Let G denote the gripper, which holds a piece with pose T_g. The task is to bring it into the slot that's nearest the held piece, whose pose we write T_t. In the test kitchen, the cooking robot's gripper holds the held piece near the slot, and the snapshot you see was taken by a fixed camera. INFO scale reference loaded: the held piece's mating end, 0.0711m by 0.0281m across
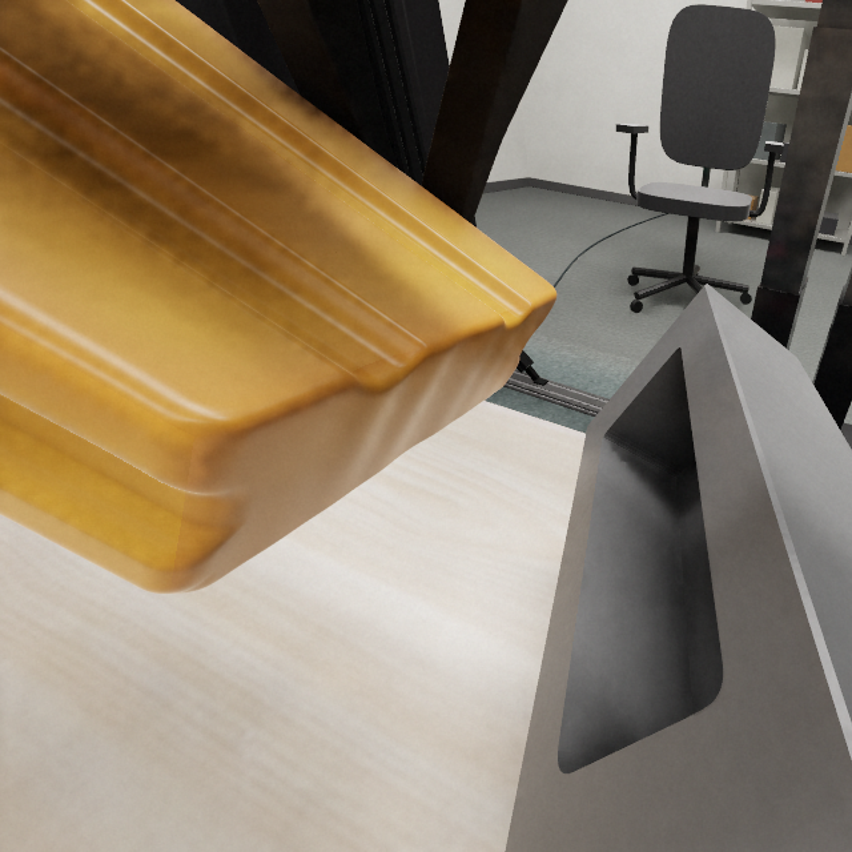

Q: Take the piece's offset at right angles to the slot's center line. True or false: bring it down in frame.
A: True

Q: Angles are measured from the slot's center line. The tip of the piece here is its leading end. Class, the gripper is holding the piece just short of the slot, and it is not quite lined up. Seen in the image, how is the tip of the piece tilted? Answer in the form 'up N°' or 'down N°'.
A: down 8°

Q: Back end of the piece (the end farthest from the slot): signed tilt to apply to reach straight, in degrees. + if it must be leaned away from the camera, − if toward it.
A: -14°

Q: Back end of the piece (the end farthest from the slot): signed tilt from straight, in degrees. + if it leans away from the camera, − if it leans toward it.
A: 14°

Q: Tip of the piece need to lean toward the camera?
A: No

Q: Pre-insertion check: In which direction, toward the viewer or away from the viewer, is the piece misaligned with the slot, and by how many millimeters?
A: Away from the viewer, 4 mm

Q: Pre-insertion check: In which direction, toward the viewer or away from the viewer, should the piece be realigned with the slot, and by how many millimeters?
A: Toward the viewer, 4 mm
